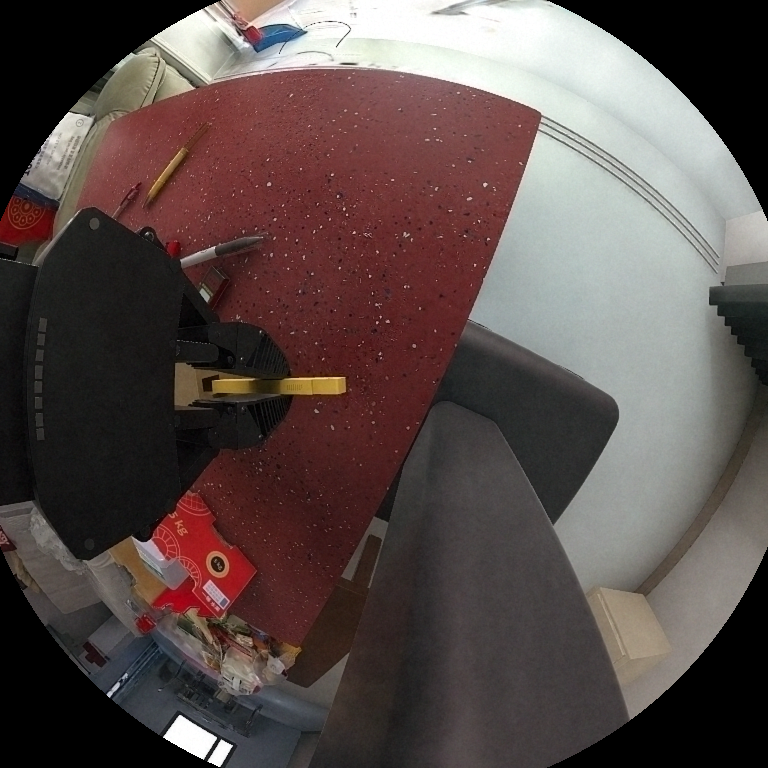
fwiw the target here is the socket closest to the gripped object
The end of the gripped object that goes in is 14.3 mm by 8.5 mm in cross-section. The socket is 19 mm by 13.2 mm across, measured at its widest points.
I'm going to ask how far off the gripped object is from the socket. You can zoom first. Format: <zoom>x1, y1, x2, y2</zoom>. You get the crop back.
<zoom>180, 330, 300, 450</zoom>
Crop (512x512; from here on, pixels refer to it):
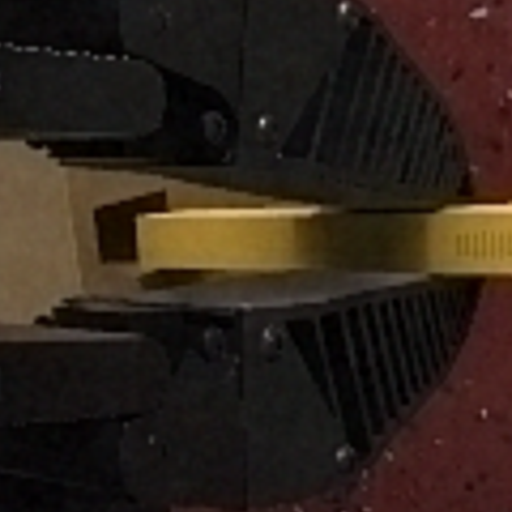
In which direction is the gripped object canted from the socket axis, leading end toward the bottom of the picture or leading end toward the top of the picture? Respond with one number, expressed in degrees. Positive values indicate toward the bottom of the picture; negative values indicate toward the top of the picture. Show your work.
Leading end at (165, 237)
50 mm back along its center line: (377, 237)
If it were straight, that would be at (396, 231)
The difference has a component of 5.6 px toward the bottom of the picture
At about 6.56 px/mm, that's 5.6 / 6.56 = 0.9 mm
Its rear end leans asin(0.9 / 50) = 1° that way, so its leading end points toward the top of the picture
Answer: -1
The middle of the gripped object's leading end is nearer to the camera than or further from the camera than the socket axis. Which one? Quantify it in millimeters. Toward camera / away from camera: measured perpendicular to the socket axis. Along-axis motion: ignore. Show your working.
Leading end at (165, 237), socket at (135, 236)
Gap along the axis ≈ 1.4 mm
Pushed straight in, it lands at (159, 238)
Its miss has a component of 24.0 px further from the camera
Scale that way ≈ 3.83 px/mm
Offset = 24.0 / 3.83 = 6.3 mm
Answer: Further, 6.3 mm
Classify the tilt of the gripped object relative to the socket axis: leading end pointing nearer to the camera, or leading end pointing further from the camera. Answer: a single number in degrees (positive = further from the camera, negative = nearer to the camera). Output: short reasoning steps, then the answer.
If it were straight, the gripped object would be seen about 47° from end-on
It's seen about 41° from end-on
Its rear end leans 47 - 41 = 6° nearer to the camera, so its leading end points further from the camera
Answer: +6
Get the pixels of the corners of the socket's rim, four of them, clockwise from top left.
(92, 208), (165, 189), (176, 262), (104, 286)
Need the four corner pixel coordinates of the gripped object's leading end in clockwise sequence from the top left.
(133, 217), (192, 209), (195, 257), (137, 267)
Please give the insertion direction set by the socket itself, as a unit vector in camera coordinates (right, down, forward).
[-0.98, 0.02, 0.18]
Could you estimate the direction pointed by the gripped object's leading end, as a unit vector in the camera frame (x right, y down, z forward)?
[-0.96, 0.00, 0.28]
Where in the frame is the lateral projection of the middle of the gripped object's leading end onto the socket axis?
(140, 236)
